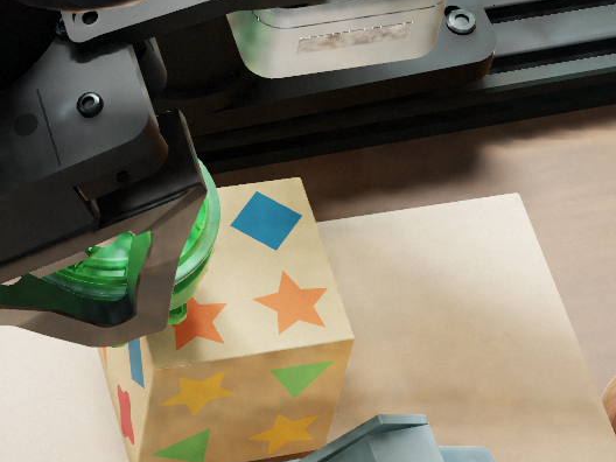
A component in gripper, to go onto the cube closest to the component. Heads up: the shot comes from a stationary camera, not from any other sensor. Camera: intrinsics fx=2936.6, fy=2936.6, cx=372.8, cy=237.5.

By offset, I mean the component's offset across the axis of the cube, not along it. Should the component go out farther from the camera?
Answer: Yes
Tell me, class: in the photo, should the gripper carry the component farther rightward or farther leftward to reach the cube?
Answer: It should carry it farther rightward.
